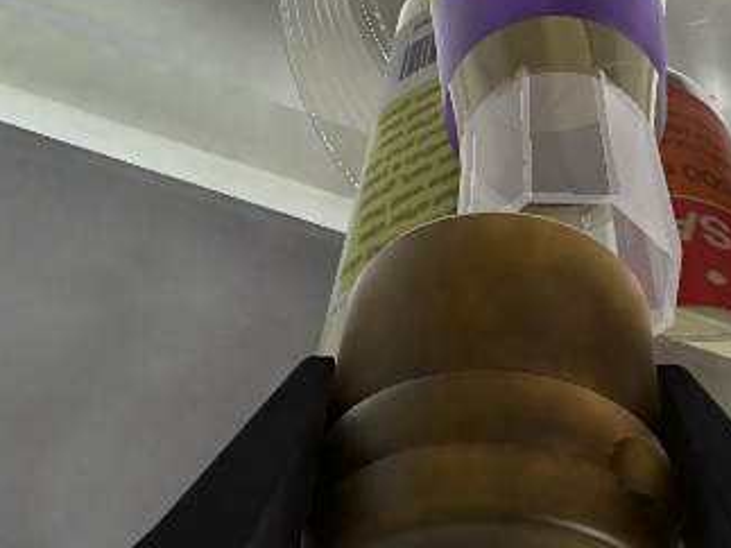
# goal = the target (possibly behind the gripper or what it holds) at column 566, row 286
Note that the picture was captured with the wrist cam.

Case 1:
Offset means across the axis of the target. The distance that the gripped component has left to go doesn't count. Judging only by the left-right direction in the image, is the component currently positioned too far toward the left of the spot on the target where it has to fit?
Yes

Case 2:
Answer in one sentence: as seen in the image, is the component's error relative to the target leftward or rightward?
Its error is leftward.

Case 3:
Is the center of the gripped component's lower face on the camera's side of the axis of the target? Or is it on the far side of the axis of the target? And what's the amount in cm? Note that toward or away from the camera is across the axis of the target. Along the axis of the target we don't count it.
0.1 cm to the camera's side

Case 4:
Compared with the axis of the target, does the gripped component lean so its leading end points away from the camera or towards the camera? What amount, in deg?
6° towards

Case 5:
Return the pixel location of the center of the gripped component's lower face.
[498, 319]

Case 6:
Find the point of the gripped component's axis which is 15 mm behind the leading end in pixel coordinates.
[494, 437]

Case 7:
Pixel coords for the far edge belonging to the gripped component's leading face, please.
[502, 416]

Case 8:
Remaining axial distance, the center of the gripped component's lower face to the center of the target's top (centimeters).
0.7 cm

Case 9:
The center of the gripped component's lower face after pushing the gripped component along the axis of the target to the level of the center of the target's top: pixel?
[499, 280]

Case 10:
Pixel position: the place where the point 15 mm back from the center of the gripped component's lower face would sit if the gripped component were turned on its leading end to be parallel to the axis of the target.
[495, 426]

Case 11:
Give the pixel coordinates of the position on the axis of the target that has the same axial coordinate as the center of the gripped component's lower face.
[568, 325]

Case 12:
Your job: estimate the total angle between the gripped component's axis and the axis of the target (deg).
6
